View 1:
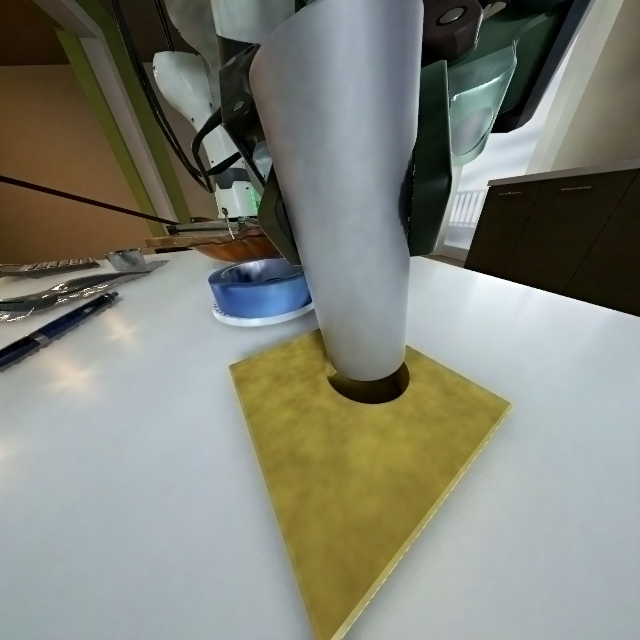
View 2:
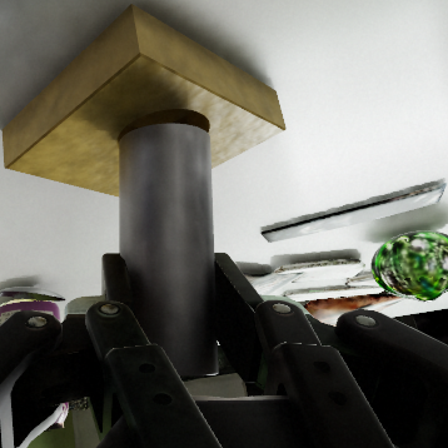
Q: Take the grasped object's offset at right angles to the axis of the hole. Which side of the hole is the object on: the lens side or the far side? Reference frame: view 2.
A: the lens side

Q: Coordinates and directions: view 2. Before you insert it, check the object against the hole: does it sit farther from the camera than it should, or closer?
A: Closer

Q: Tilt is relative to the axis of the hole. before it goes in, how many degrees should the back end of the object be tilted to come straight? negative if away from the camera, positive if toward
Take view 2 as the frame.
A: +6°

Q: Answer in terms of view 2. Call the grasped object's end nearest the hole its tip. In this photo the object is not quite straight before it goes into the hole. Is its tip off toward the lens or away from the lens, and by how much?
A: Toward the lens, 6°

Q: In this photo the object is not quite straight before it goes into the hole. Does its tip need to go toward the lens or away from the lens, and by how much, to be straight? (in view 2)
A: Away from the lens, 6°

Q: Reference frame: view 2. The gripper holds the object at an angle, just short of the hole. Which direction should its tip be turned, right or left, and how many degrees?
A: Left, 8 degrees

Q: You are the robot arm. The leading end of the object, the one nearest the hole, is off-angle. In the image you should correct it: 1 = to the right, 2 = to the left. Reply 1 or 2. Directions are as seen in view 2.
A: 2
